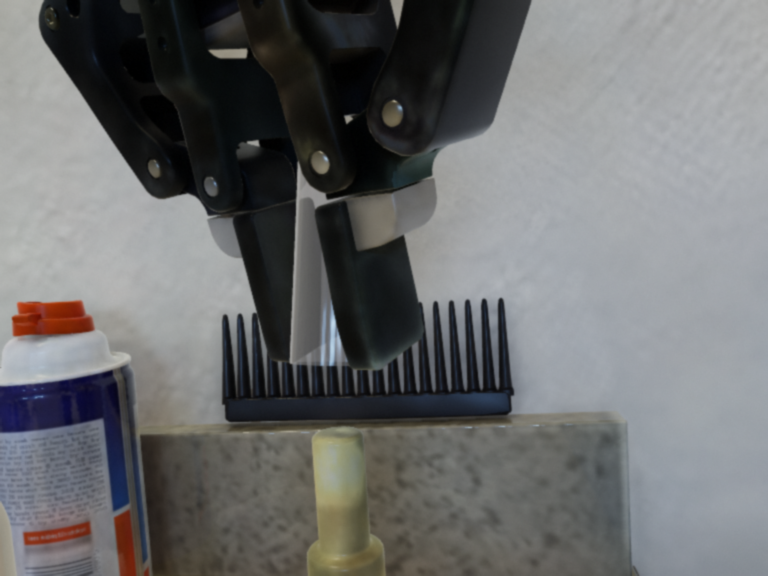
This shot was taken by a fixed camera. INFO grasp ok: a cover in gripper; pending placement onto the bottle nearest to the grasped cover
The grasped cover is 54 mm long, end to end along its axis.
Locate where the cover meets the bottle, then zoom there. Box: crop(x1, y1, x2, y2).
crop(260, 330, 420, 490)
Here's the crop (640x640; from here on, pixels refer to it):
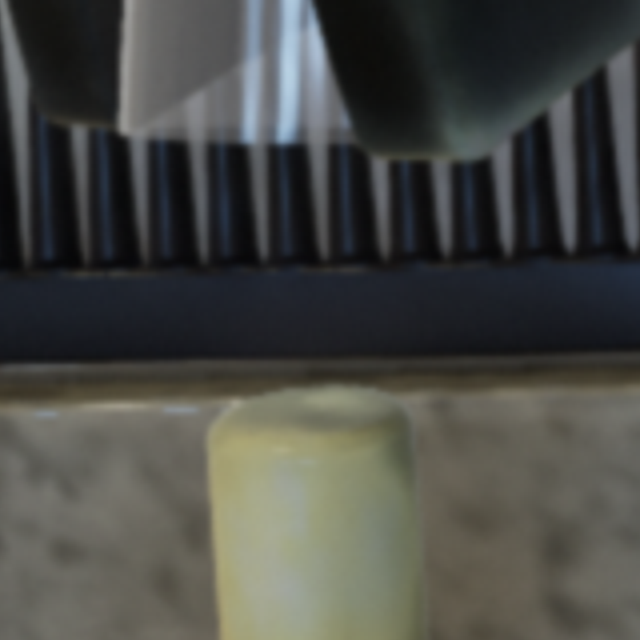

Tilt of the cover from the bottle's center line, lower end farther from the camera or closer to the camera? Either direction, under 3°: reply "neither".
closer

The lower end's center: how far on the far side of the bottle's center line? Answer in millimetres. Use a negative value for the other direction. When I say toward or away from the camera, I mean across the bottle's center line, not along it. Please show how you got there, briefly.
Lower end at x=301, y=135, bottle at x=309, y=411
Gap along the axis ≈ 15.9 mm
Pushed straight on, it lands at x=320, y=398
Its miss has a component of 12.2 px farther from the camera
Scale that way ≈ 5.19 px/mm
Offset = 12.2 / 5.19 = 2.4 mm
=> +2.4

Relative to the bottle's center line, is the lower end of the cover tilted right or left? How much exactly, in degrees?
left, 5°
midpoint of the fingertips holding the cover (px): x=346, y=78
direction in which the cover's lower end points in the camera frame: [-0.01, 1.00, -0.08]
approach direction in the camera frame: [0.06, 1.00, 0.08]
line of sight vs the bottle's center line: 73°
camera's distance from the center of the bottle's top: 14.5 cm
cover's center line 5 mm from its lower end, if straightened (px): x=295, y=51
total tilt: 10°
